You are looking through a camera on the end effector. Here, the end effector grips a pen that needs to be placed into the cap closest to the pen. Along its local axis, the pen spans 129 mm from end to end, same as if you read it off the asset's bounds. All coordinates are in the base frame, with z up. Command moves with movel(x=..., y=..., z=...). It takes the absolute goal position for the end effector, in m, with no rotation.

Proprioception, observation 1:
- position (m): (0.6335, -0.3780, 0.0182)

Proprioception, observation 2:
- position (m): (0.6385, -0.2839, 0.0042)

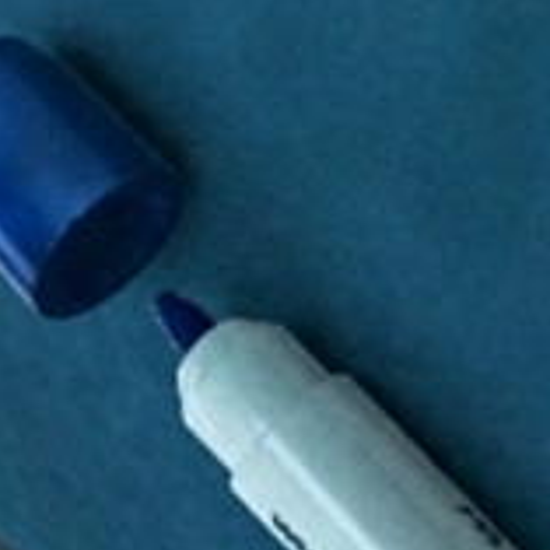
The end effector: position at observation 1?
(0.6335, -0.3780, 0.0182)
